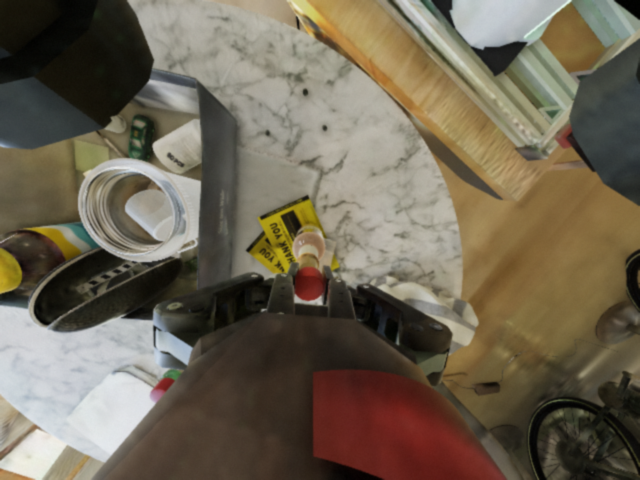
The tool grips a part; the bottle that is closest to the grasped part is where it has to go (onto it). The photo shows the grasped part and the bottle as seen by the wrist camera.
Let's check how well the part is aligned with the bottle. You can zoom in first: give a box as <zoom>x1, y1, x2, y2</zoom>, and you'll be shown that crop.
<zoom>270, 210, 370, 310</zoom>
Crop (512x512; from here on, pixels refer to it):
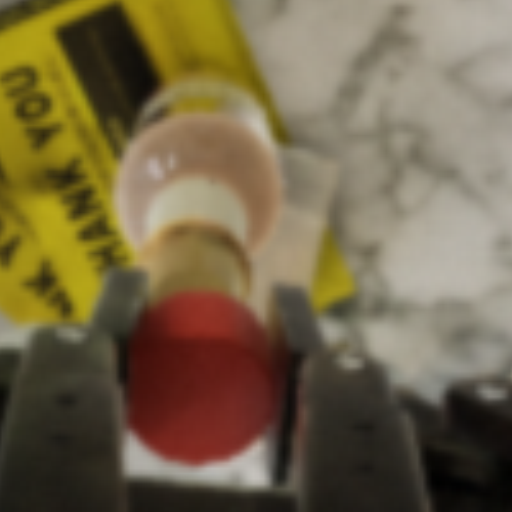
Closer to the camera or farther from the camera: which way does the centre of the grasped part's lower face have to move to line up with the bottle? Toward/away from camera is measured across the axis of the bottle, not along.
farther
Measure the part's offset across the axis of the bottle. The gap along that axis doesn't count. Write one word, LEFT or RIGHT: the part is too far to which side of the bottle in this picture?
RIGHT
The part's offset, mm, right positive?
1.9 mm
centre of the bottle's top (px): (191, 310)
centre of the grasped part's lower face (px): (200, 351)
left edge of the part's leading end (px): (129, 349)
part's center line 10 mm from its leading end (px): (198, 386)
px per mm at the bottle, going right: 4.9
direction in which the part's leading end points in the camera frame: [-0.03, -0.35, 0.93]
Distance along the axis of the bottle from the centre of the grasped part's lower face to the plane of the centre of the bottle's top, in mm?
Unclear at this size: about 20 to 41 mm. A closer look would settle it.
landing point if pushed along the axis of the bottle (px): (202, 278)
